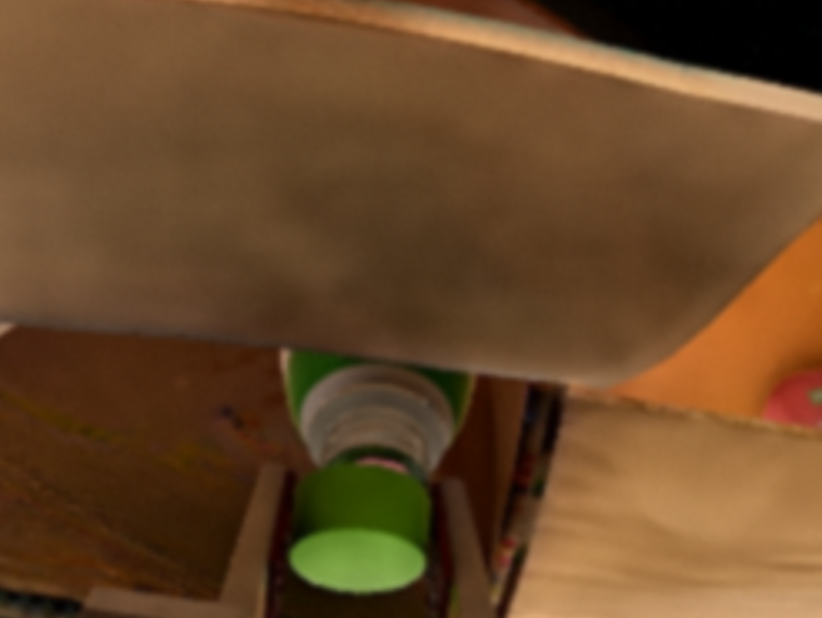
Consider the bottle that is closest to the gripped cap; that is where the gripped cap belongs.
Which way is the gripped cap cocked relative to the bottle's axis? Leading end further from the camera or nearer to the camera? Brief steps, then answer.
Leading end at [361, 501]
10 mm back along its center line: [358, 539]
If it were straight, that would be at [358, 533]
The difference has a component of 5.8 px further from the camera
At about 2.94 px/mm, that's 5.8 / 2.94 = 2.0 mm
Its back end leans asin(2.0 / 10) = 12° that way, so its leading end points nearer to the camera
Final answer: Nearer

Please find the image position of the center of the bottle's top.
[373, 484]

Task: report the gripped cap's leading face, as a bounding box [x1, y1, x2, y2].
[292, 462, 429, 535]

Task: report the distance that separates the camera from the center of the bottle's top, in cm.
19.8 cm

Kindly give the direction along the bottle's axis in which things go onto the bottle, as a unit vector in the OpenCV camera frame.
[0.05, -0.52, 0.85]

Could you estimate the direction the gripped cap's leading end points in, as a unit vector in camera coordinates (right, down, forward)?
[0.05, -0.68, 0.73]

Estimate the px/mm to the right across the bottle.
4.3

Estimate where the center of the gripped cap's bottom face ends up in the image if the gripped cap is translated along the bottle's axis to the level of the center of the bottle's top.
[362, 484]
